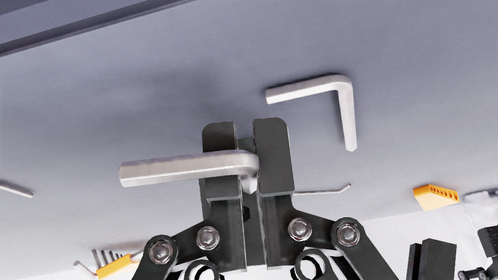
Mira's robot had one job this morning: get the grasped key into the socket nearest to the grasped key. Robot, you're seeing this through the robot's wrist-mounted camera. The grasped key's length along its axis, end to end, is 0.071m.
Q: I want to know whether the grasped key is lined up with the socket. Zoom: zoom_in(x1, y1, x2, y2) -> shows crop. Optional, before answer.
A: zoom_in(200, 100, 320, 220)
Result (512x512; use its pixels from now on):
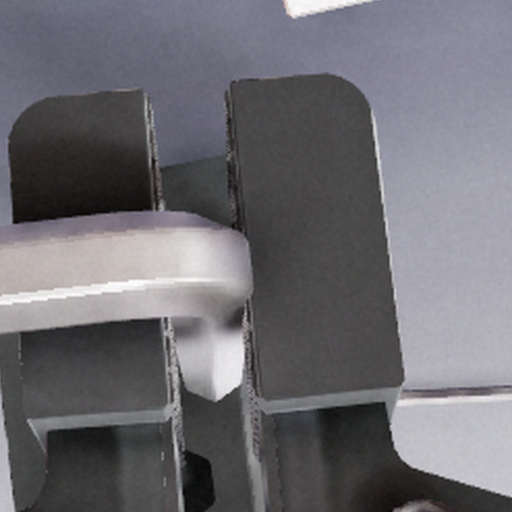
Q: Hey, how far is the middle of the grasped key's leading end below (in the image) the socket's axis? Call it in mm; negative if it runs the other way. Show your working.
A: Leading end at (211, 370), socket at (176, 485)
Gap along the axis ≈ 0.8 mm
Pushed straight in, it lands at (213, 369)
Its miss has a component of 116.4 px up in the image
Scale that way ≈ 11.72 px/mm
Offset = 116.4 / 11.72 = 9.9 mm
Answer: -9.9
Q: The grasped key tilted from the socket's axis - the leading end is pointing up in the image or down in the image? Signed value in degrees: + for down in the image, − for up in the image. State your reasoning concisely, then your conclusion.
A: Leading end at (211, 370)
50 mm back along its center line: (207, 301)
If it were straight, that would be at (53, 412)
The difference has a component of 111.1 px up in the image
At about 16.9 px/mm, that's 111.1 / 16.9 = 6.6 mm
Its tail end leans asin(6.6 / 50) = 8° that way, so its leading end points down in the image
Answer: +8
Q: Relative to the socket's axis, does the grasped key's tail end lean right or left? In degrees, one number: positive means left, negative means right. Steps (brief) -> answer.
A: Leading end at (211, 370)
50 mm back along its center line: (207, 301)
If it were straight, that would be at (53, 412)
The difference has a component of 148.7 px right
At about 16.4 px/mm, that's 148.7 / 16.4 = 9.1 mm
Its tail end leans asin(9.1 / 50) = 10° that way, so its leading end points left
Answer: -10
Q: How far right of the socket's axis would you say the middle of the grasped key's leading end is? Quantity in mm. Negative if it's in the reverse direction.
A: +3.3
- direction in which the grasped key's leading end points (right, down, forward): [0.01, 0.19, 0.98]
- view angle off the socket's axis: 13 degrees
